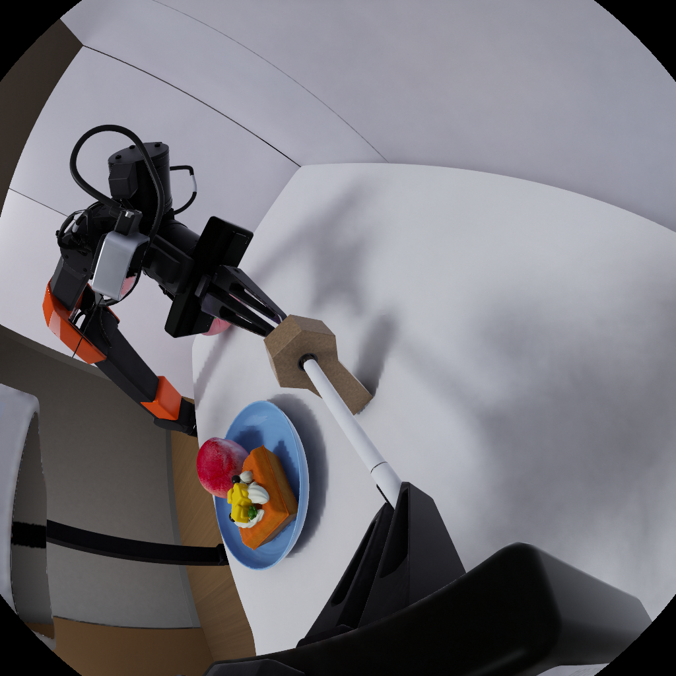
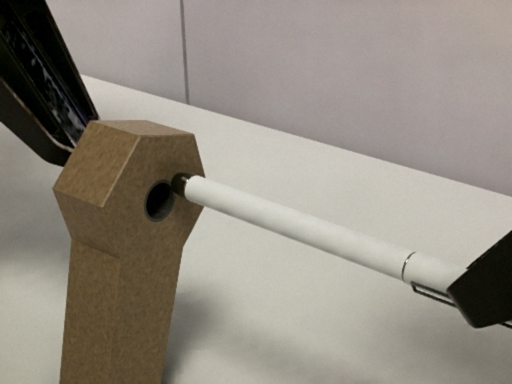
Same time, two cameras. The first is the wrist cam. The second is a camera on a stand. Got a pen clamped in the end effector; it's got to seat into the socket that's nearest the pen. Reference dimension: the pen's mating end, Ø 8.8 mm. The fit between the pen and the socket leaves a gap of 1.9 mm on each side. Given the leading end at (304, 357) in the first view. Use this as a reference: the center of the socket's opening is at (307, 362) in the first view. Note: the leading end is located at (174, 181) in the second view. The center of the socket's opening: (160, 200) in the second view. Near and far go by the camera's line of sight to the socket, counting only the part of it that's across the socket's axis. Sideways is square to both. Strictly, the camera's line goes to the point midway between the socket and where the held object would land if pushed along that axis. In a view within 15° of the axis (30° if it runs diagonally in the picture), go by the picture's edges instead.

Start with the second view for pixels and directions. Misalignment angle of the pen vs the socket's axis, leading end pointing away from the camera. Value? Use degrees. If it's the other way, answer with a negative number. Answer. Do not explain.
0.6

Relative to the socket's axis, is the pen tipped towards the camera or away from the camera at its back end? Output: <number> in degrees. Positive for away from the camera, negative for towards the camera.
-0.6

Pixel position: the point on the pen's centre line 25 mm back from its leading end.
(230, 201)

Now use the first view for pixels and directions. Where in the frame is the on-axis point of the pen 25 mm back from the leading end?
(319, 380)

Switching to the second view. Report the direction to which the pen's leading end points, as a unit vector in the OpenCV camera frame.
[-0.76, -0.27, 0.60]

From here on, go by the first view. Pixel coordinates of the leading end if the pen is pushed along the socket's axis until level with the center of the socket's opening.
(303, 354)

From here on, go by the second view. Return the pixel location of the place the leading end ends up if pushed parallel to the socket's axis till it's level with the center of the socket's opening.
(167, 178)

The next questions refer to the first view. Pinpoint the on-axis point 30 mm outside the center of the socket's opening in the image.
(325, 389)

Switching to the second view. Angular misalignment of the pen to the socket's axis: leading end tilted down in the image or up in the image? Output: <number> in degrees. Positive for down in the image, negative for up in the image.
-1.2

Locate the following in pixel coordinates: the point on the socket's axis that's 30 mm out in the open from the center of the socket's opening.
(227, 225)
